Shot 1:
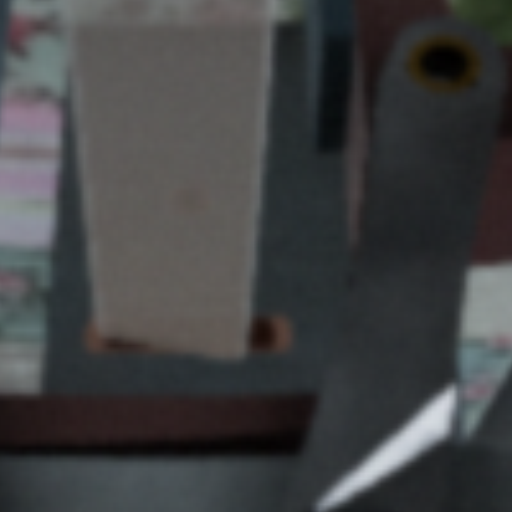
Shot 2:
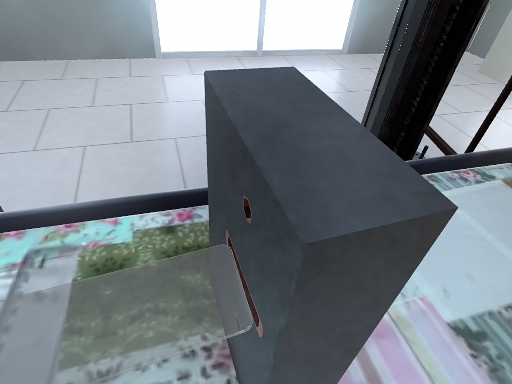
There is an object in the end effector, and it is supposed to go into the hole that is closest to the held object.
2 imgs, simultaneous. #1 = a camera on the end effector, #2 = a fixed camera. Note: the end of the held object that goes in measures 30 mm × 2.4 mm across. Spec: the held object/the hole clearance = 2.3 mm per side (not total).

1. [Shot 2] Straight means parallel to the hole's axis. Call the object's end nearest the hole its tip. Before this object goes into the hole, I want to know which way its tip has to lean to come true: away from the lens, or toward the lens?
Away from the lens

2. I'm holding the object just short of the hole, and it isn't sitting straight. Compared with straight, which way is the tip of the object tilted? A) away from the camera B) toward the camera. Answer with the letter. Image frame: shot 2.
B

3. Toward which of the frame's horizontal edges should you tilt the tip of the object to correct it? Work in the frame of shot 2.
Toward the bottom edge

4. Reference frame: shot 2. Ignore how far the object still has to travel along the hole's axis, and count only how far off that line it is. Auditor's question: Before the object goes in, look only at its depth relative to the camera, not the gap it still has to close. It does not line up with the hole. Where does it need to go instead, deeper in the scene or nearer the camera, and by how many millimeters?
Deeper in the scene, 4.4 mm

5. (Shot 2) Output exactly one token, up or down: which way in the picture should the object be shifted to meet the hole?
up
